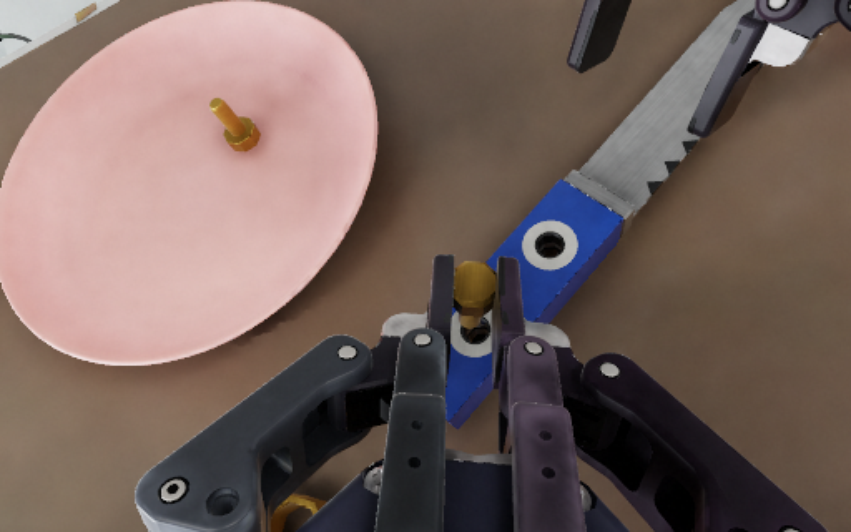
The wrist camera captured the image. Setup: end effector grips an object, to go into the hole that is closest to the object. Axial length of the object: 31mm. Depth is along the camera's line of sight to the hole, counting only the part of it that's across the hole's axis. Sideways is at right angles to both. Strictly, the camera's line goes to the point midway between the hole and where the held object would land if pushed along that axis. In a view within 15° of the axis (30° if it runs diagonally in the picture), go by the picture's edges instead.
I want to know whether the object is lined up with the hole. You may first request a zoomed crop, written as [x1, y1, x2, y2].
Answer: [380, 200, 550, 370]
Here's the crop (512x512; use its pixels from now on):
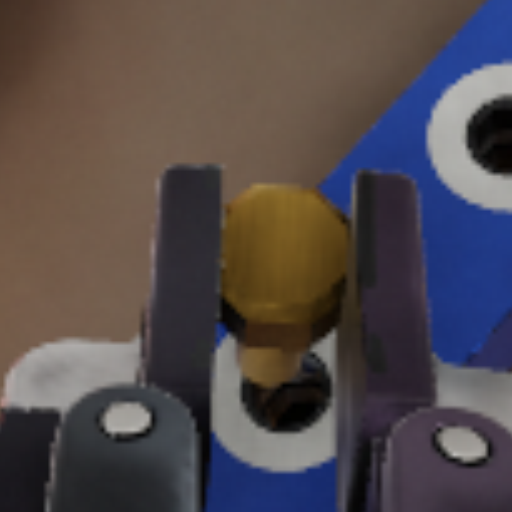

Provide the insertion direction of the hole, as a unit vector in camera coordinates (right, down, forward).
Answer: [0.22, 0.38, 0.90]

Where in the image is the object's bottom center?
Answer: (268, 361)

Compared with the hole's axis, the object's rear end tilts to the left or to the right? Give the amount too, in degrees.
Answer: right, 13 degrees

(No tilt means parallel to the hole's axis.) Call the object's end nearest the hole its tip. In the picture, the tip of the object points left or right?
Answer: left

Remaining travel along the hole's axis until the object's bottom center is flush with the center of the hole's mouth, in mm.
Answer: 12 mm

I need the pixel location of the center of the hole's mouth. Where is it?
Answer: (285, 388)

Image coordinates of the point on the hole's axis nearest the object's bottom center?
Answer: (271, 359)

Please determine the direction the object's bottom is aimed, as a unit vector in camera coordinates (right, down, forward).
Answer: [0.02, 0.47, 0.88]

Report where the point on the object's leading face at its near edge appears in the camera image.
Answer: (281, 387)

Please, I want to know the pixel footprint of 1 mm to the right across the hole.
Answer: 8.0

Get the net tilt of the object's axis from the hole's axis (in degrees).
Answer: 13 degrees
